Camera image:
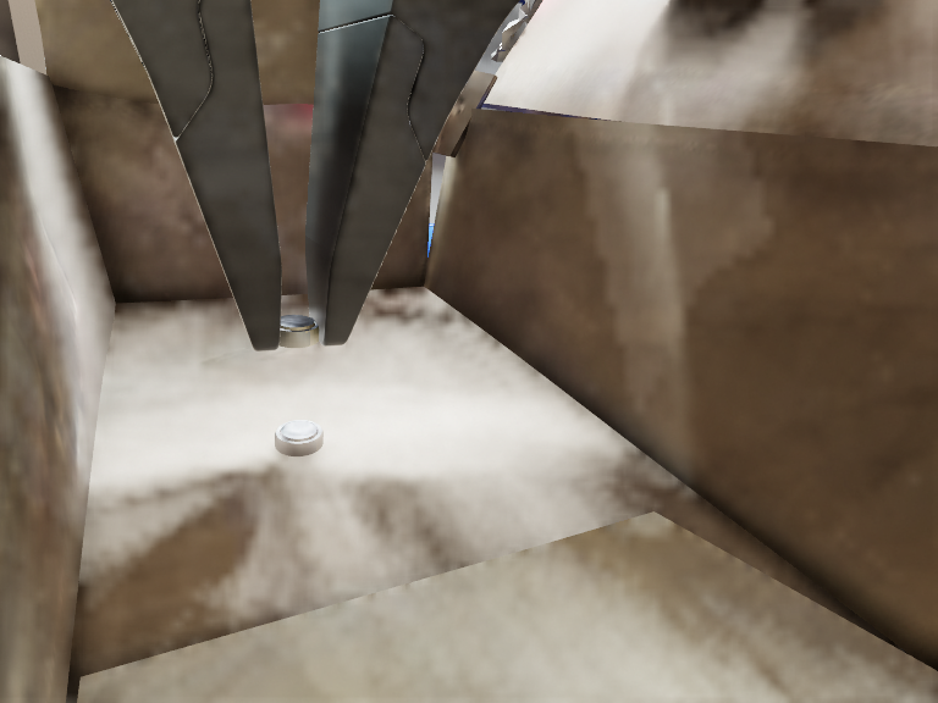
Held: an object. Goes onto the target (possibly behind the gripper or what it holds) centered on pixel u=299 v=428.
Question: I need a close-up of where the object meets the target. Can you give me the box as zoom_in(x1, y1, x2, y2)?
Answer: zoom_in(180, 270, 380, 470)
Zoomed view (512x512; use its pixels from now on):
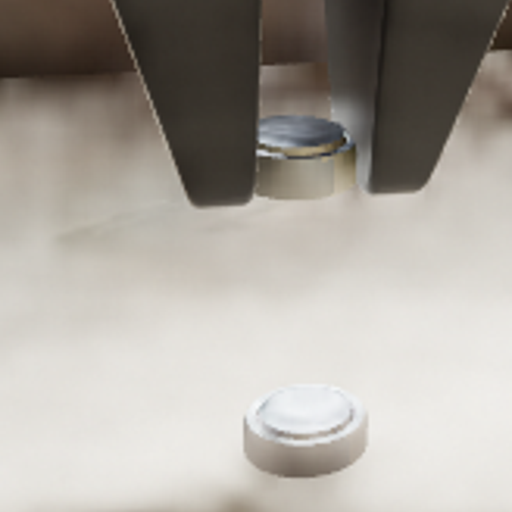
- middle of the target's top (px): (306, 405)
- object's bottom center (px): (294, 177)
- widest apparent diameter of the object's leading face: 133 px
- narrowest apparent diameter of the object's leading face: 48 px
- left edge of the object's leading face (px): (227, 176)
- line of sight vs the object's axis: 68°
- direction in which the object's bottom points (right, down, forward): [-0.13, 0.92, 0.38]
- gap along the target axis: 17 mm
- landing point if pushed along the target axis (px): (295, 393)
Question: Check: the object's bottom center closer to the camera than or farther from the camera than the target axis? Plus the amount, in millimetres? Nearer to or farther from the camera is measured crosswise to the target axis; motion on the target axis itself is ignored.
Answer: 2 mm farther
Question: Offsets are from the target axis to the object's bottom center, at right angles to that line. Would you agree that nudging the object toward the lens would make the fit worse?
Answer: No
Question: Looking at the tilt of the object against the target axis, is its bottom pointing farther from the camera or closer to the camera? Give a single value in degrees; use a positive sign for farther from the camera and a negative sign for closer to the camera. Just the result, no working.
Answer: -1
